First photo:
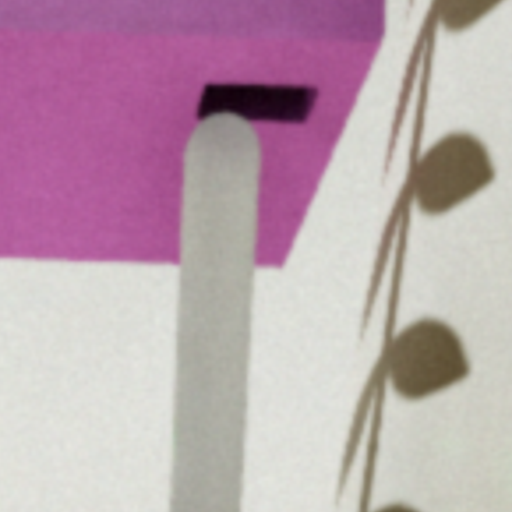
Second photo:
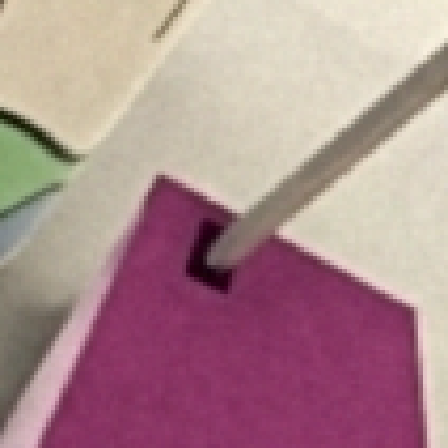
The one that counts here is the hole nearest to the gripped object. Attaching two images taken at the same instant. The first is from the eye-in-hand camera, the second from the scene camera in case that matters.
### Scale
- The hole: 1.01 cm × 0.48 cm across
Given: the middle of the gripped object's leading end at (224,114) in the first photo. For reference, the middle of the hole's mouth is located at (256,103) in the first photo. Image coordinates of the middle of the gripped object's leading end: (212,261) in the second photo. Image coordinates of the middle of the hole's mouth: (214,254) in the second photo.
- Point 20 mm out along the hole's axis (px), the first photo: (249,328)
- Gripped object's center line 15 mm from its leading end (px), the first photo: (215,300)
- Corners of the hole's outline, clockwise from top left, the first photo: (205,83), (320,87), (306,122), (194,119)
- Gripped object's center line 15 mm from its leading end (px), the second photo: (322,169)
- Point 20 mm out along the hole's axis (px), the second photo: (317,105)
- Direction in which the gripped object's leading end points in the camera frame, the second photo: [-0.74, 0.60, 0.32]
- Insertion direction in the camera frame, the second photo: [-0.55, 0.72, 0.42]
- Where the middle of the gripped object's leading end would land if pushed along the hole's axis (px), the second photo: (206,270)
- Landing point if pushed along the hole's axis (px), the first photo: (224,99)
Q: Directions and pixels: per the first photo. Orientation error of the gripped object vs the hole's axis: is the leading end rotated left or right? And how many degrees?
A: 1° right
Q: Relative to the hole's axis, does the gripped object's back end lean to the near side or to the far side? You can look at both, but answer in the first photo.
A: Far side
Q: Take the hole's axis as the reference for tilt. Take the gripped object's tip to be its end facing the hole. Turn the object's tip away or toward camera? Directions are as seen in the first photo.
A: away
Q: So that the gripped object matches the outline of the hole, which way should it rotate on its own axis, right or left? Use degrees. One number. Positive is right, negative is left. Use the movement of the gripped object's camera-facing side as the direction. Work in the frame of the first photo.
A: -2
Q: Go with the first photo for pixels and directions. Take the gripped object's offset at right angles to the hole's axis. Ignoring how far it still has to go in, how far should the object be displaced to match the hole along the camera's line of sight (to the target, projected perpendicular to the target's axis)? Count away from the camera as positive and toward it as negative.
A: +0.9 mm
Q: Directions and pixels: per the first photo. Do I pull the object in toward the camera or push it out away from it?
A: Push it out away from the camera, 0.9 mm.
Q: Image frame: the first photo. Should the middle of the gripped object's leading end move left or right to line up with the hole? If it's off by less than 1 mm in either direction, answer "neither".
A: Right
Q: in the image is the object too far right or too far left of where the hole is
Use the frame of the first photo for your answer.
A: too far left
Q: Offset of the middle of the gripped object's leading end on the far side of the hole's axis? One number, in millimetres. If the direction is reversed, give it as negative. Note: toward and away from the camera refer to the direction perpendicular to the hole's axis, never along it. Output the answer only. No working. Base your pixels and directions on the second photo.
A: -3.0
